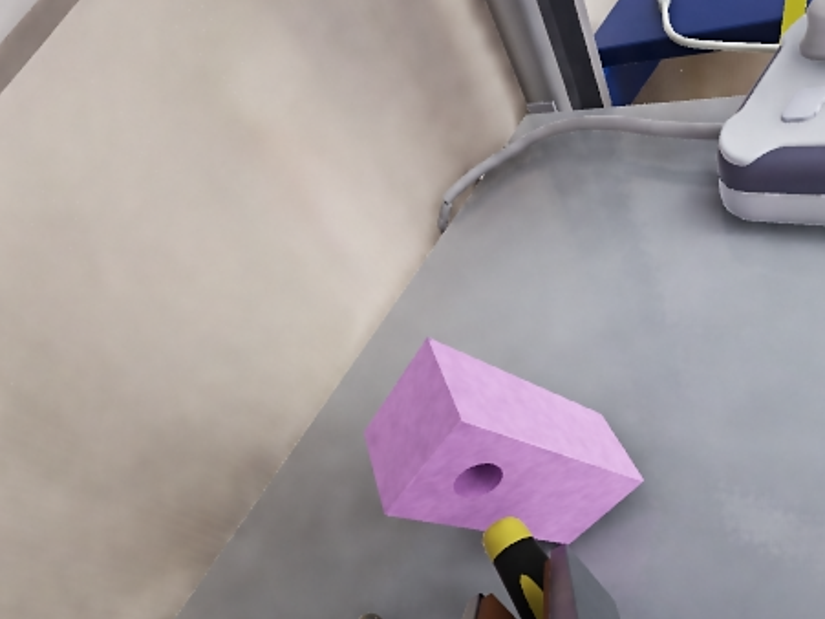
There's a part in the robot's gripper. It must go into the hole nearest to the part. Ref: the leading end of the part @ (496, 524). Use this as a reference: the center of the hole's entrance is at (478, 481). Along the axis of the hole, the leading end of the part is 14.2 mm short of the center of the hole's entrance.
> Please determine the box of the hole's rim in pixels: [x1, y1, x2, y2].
[453, 463, 502, 497]
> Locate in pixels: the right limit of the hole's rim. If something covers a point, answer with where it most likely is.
(502, 471)
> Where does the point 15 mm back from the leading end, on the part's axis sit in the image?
(524, 568)
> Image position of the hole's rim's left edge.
(454, 490)
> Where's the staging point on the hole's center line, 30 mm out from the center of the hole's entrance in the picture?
(512, 566)
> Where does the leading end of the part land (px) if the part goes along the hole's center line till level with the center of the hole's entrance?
(481, 487)
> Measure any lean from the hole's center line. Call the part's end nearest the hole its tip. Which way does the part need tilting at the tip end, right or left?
Right
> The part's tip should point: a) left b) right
b
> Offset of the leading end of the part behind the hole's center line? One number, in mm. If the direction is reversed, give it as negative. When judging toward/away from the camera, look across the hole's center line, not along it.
3.6
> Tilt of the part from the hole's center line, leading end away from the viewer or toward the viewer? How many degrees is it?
Toward, 9.9 deg
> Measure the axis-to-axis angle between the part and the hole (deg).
14.0 deg
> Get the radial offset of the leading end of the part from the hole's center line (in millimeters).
3.6 mm
